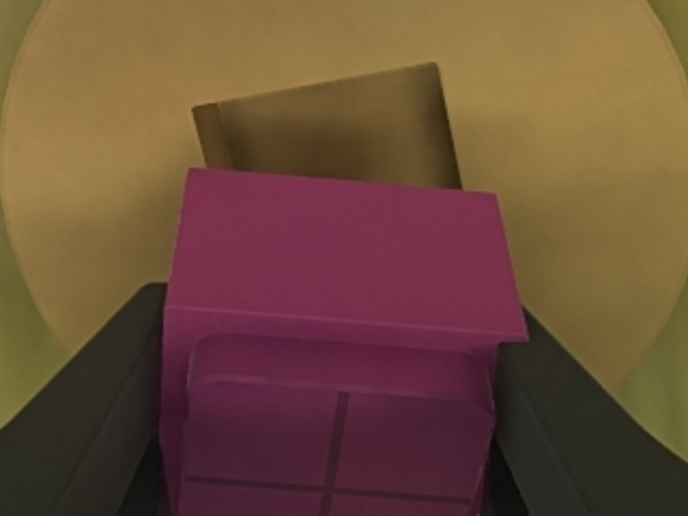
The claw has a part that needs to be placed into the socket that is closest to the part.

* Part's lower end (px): x=326, y=293
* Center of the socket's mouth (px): x=338, y=199
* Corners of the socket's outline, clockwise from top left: x=190, y=106, x=437, y=61, x=483, y=289, x=248, y=324
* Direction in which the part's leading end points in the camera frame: [0.03, -0.51, 0.86]
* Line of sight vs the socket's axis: 25.3°
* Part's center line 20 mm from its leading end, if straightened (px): x=313, y=405
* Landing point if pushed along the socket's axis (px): x=338, y=196
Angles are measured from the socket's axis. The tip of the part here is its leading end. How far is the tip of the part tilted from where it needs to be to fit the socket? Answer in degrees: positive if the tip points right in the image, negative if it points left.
-5.4°
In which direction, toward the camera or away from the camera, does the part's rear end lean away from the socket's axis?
Away
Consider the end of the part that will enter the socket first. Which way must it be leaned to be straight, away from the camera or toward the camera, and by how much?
Away from the camera, 14.3°
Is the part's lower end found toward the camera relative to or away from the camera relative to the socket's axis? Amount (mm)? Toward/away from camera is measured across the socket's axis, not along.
0 mm
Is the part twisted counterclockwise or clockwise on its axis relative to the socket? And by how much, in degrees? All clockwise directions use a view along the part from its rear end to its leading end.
Clockwise, 18.7°
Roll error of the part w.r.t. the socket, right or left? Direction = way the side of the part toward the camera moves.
Right
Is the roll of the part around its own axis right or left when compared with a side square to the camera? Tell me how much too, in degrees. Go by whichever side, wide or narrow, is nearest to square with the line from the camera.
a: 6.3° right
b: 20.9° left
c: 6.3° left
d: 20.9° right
a
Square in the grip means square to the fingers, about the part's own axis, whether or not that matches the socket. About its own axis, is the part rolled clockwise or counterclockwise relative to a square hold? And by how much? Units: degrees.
Clockwise, 6.5°
